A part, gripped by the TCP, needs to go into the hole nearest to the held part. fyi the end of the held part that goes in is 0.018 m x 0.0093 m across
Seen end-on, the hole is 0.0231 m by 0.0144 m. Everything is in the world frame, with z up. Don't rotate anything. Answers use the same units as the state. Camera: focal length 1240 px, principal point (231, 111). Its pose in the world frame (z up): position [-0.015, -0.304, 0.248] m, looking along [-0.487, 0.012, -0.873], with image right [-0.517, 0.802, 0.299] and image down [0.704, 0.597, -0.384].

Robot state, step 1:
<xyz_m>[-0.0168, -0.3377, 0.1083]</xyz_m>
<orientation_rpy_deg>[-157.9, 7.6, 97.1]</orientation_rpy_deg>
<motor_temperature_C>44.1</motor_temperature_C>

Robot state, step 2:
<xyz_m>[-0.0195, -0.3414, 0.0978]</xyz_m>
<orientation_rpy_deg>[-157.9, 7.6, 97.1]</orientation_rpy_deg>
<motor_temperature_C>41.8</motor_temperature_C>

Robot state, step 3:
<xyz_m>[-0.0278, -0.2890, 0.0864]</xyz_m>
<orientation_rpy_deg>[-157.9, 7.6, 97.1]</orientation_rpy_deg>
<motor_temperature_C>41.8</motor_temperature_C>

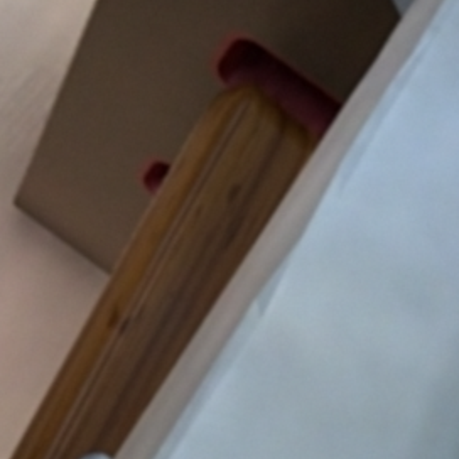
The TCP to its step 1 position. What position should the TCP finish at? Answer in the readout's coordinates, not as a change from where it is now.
[-0.0168, -0.3377, 0.1083]

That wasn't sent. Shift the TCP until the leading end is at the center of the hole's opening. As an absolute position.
[-0.0299, -0.2887, 0.0861]
